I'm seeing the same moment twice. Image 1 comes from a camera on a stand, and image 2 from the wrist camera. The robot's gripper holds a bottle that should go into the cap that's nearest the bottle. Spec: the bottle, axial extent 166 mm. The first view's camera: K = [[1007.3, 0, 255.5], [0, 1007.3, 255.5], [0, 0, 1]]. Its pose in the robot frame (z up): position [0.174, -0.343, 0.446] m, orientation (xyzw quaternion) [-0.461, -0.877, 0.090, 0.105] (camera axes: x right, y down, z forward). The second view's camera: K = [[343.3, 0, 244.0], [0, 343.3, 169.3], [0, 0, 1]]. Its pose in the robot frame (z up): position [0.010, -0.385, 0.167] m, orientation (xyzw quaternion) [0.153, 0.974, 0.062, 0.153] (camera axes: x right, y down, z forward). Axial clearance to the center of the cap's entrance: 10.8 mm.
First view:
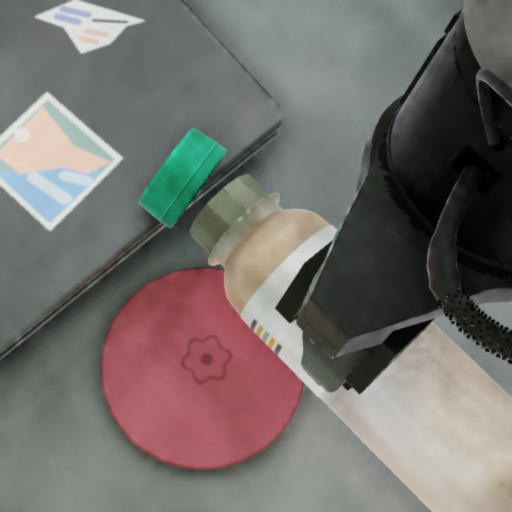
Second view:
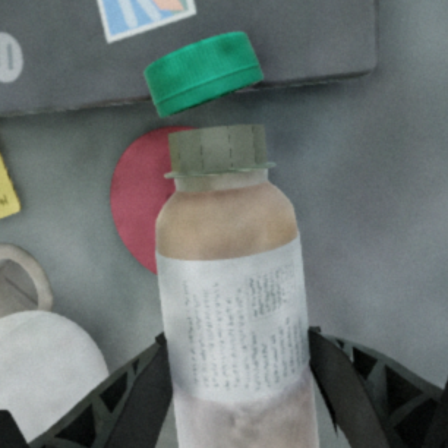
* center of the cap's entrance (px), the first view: (199, 189)
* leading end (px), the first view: (220, 205)
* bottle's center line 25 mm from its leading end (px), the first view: (262, 246)
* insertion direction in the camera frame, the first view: [-0.81, -0.59, -0.07]
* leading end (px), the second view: (216, 129)
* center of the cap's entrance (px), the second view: (212, 99)
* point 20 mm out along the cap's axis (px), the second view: (232, 149)
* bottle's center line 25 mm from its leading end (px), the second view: (224, 197)
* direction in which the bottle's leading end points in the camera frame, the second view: [-0.10, -0.99, -0.07]
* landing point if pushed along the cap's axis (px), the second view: (205, 101)
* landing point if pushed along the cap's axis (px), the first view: (199, 189)
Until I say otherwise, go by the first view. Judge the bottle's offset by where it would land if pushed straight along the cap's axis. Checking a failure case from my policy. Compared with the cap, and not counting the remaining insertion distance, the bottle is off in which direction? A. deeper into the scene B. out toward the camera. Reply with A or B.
B
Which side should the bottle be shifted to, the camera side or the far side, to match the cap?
The far side, 4.5 mm.
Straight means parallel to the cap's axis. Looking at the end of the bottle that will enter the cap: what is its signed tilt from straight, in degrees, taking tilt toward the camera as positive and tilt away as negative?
-15°
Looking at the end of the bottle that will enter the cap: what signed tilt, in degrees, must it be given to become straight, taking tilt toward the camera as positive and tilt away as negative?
15°
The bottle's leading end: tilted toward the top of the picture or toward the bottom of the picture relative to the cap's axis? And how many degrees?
8° up
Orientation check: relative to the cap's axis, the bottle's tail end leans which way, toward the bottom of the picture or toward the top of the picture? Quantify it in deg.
8° down
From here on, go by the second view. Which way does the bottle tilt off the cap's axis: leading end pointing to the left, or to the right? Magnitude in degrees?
15° right
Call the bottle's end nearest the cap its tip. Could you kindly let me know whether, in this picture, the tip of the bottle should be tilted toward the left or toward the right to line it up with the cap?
The tip should be tilted toward the left.
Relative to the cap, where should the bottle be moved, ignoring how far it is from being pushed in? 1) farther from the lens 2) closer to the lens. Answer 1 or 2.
1
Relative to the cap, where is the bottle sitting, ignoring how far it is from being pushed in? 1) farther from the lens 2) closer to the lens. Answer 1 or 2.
2
